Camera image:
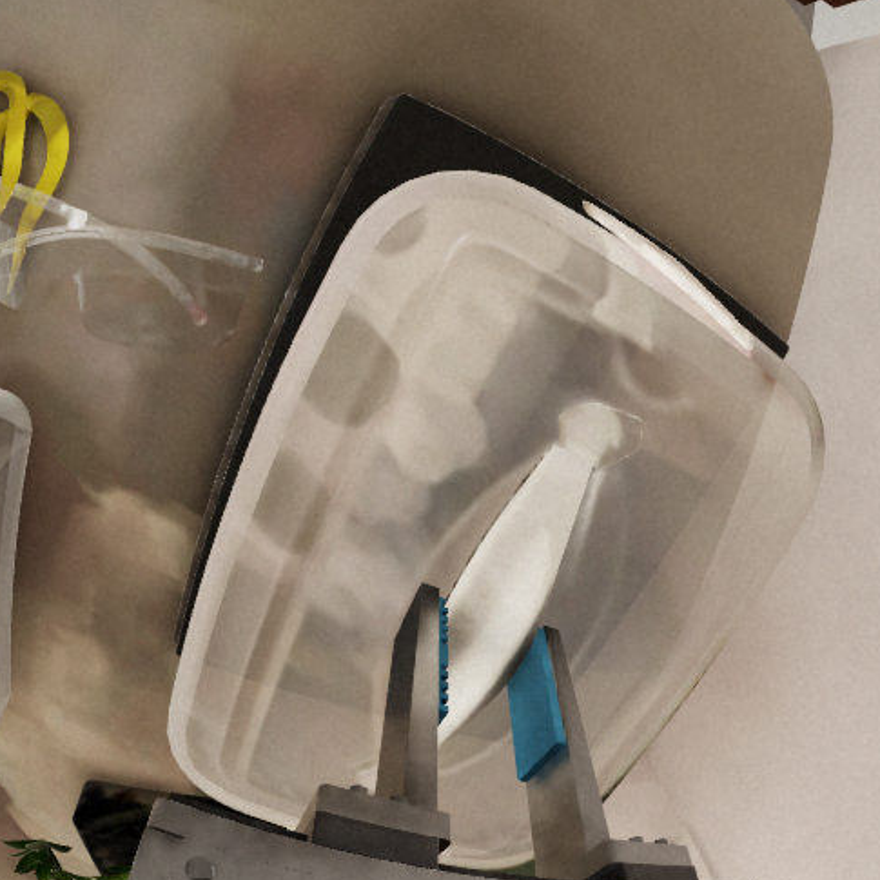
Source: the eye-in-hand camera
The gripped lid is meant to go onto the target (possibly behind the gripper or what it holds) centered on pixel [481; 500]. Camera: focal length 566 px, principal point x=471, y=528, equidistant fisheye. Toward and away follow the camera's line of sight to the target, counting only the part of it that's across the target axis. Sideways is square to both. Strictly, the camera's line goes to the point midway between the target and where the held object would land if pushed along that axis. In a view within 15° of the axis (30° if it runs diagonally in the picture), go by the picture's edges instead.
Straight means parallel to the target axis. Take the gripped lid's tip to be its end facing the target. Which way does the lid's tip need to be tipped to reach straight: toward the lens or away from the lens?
Toward the lens, by 7°.
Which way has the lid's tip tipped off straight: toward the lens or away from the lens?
Away from the lens, by 7°.
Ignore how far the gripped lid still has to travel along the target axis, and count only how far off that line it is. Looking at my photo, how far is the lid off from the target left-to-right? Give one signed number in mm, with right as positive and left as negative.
-15.3 mm
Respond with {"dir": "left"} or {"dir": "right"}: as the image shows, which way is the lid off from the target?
{"dir": "left"}
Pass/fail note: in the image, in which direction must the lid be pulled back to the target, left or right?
Right
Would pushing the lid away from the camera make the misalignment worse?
Yes
